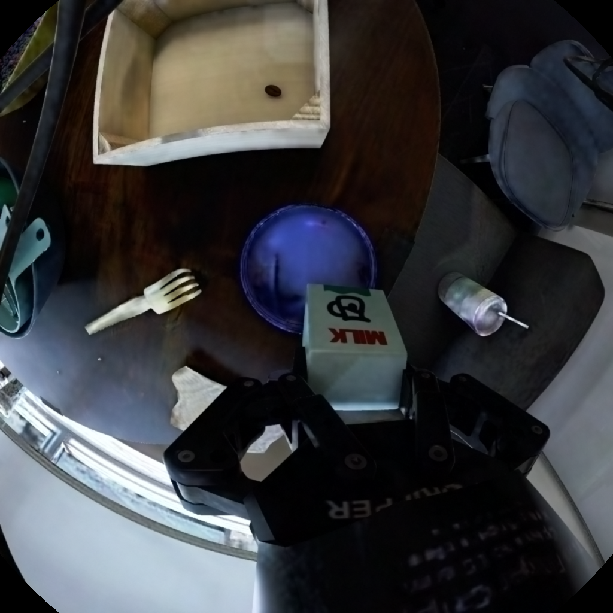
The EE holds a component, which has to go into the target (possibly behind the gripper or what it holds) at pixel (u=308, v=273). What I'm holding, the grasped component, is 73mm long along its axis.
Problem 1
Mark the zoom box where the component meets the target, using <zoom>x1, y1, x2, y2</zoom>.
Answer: <zoom>170, 120, 510, 460</zoom>
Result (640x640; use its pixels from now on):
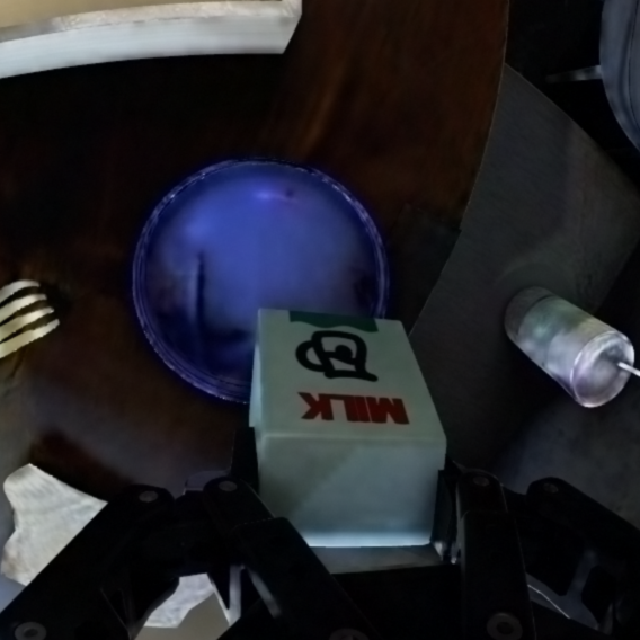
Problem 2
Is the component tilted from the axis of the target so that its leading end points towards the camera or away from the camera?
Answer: towards
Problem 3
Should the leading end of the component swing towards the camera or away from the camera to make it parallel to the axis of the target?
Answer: away
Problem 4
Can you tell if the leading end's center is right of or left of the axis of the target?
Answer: right
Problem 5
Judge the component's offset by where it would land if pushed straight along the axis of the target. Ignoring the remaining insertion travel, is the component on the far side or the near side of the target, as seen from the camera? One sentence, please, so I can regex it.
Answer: It is on the far side.
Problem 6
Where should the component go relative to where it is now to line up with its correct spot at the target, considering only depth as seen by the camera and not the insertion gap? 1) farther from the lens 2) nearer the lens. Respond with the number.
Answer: 2
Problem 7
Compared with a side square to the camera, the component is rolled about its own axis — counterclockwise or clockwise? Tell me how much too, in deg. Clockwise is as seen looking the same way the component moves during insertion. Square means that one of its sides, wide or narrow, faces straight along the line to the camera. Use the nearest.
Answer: clockwise, 16°
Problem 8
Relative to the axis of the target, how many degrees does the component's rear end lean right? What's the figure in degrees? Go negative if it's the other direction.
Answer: -3
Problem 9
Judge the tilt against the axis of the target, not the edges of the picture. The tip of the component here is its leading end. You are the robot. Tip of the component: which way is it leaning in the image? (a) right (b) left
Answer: a
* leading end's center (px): x=321, y=367
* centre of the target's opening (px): x=261, y=289
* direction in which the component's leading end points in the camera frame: [0.00, -0.64, 0.77]
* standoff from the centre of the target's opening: 7.3 mm
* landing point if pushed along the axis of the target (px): x=319, y=359
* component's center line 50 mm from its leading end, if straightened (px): x=341, y=445
